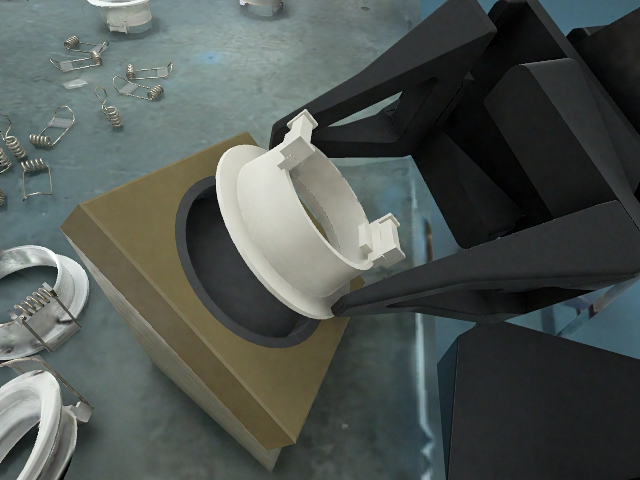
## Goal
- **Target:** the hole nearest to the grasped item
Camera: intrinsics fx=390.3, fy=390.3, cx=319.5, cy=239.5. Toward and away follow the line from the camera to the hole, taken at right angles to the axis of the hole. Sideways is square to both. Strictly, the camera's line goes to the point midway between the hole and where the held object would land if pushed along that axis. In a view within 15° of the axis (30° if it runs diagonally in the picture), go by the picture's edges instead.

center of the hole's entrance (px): (261, 255)
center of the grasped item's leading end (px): (289, 229)
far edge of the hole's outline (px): (300, 229)
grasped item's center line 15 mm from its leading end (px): (325, 206)
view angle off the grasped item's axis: 62°
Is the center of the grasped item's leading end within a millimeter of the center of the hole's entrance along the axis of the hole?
no
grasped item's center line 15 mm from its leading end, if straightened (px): (322, 206)
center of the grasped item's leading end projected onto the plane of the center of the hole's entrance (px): (245, 259)
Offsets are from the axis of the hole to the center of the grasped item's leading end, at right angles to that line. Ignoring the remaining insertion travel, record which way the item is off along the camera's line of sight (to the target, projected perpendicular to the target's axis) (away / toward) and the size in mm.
Toward, 8.4 mm
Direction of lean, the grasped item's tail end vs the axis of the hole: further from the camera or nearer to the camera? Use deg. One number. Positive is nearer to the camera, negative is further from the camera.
-7
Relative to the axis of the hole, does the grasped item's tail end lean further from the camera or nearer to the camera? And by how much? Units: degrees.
further, 7°
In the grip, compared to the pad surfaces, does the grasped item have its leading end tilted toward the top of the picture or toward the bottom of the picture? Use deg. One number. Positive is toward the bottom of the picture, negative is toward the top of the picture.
0
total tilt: 7°
